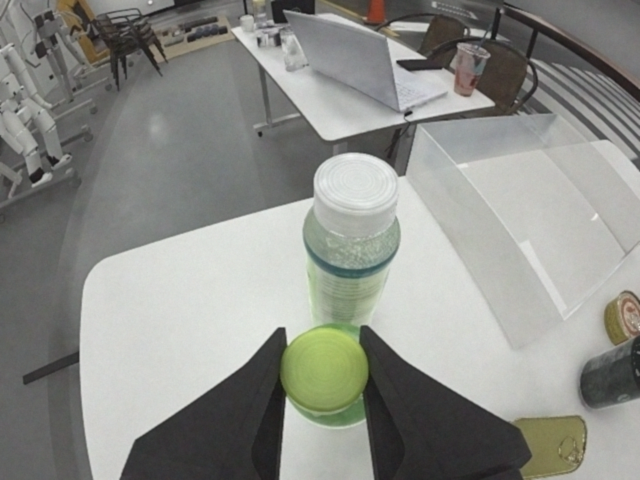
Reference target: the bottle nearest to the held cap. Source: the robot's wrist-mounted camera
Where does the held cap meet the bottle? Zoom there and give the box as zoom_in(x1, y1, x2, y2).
zoom_in(240, 310, 410, 480)
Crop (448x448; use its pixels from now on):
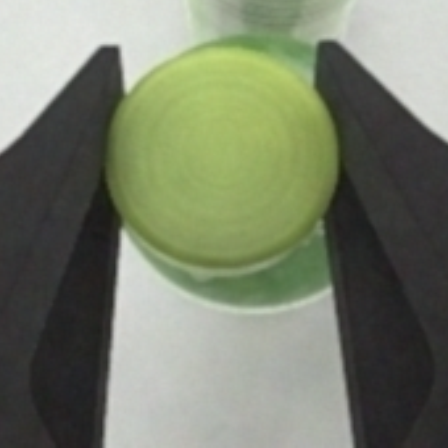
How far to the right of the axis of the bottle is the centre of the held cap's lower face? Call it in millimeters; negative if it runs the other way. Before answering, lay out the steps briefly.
Lower end at (222,169), bottle at (261,126)
Gap along the axis ≈ 14.7 mm
Pushed straight on, it lands at (222,183)
Its miss has a component of 39.0 px to the left
Scale that way ≈ 6.38 px/mm
Offset = 39.0 / 6.38 = 6.1 mm
Final answer: -6.1
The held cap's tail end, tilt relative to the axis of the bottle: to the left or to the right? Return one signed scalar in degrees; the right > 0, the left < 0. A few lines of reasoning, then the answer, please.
Lower end at (222,169)
10 mm back along its center line: (221,155)
If it were straight, that would be at (221,158)
The difference has a component of 0.1 px to the right
At about 7.98 px/mm, that's 0.1 / 7.98 = 0.0 mm
Its tail end leans asin(0.0 / 10) = 0° that way
Final answer: 0
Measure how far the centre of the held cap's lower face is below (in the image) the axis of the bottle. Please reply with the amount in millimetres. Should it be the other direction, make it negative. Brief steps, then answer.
Lower end at (222,169), bottle at (261,126)
Gap along the axis ≈ 14.7 mm
Pushed straight on, it lands at (222,183)
Its miss has a component of 56.4 px toward the bottom of the picture
Scale that way ≈ 6.09 px/mm
Offset = 56.4 / 6.09 = 9.3 mm
Final answer: 9.3
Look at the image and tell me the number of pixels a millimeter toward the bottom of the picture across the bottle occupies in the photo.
6.0
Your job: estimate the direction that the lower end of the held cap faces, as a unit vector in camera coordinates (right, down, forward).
[0.02, 0.60, 0.80]
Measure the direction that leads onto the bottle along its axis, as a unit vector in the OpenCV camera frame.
[0.02, 0.57, 0.82]
